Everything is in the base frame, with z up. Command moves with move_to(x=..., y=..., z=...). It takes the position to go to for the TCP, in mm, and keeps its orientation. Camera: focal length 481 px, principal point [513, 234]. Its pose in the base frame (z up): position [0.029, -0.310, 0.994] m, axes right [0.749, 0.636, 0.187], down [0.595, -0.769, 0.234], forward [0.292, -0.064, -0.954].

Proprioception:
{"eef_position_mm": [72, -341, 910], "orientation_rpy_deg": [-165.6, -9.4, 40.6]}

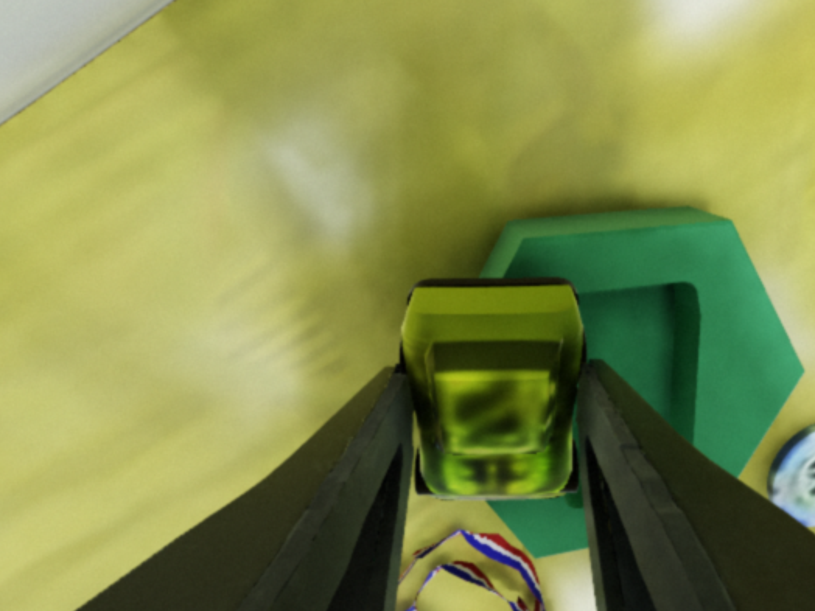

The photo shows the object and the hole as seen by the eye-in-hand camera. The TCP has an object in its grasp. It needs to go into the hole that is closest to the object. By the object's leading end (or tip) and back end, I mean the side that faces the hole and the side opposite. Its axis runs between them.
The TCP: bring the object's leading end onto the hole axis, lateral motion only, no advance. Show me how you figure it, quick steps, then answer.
Now at [72, -341, 910]
Move by [34, 14, 0]
x: 72 + 34 = 106
y: -341 + 14 = -327
z: 910 + 0 = 910
Final answer: move_to(x=106, y=-327, z=910)
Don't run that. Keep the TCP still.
move_to(x=72, y=-341, z=910)
